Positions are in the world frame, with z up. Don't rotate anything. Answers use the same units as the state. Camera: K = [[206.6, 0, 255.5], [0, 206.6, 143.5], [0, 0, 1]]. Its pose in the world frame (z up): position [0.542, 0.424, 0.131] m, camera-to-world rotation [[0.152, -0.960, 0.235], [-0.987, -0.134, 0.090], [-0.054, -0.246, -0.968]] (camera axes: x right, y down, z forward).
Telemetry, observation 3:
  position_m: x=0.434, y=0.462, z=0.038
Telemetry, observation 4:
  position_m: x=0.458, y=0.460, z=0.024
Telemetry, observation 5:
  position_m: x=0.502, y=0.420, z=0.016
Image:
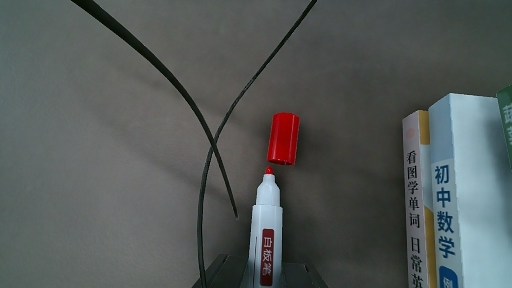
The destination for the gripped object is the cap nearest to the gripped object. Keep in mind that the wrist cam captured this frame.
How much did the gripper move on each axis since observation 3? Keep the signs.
x=0.068, y=-0.042, z=-0.022

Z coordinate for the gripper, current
0.016 m
